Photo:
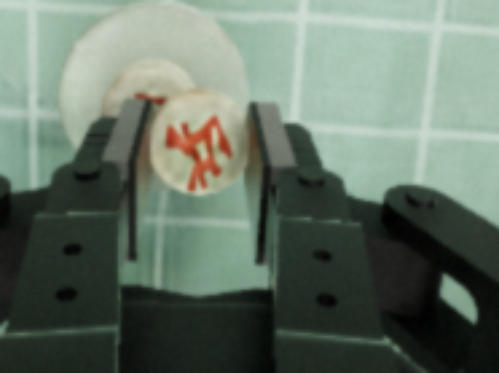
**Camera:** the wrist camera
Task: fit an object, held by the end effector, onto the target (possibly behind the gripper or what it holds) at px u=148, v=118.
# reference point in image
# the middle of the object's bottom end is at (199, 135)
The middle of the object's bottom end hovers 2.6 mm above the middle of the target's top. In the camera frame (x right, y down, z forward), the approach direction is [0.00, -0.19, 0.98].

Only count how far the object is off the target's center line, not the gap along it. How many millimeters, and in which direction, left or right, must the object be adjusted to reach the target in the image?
13.7 mm, left
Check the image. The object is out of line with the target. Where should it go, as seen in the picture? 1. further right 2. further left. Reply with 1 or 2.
2
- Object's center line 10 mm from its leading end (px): (199, 146)
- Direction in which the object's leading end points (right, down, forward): [-0.03, -0.16, 0.99]
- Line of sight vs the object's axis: 15.0°
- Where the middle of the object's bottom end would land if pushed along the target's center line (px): (200, 132)
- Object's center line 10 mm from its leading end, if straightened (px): (198, 147)
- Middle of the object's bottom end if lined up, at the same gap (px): (147, 120)
